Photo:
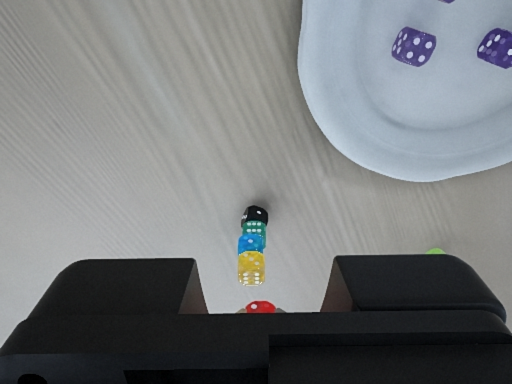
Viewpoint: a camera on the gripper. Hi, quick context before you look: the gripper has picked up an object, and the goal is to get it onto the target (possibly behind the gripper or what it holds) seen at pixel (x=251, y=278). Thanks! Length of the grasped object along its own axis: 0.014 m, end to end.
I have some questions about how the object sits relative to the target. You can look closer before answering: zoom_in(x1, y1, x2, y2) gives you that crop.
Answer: zoom_in(210, 240, 310, 340)
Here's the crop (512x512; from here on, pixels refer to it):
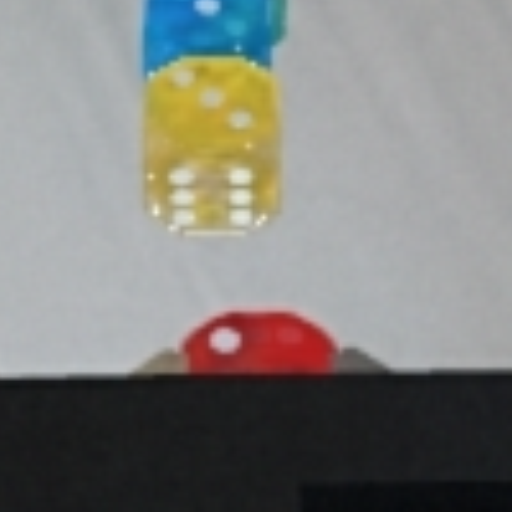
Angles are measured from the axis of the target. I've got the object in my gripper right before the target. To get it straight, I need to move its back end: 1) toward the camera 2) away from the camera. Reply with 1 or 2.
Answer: 2
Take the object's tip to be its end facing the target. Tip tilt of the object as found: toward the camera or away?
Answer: As found, the tip is tilted 4° away from the camera.
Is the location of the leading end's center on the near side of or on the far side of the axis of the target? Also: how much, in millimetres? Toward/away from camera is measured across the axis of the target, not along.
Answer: near side, 0.2 mm
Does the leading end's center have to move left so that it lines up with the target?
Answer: yes
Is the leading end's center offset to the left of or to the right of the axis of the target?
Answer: right
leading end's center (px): (257, 357)
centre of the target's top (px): (211, 197)
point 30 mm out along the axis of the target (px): (208, 465)
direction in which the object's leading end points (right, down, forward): [-0.01, -0.50, 0.86]
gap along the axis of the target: 19.2 mm
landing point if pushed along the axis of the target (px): (255, 196)
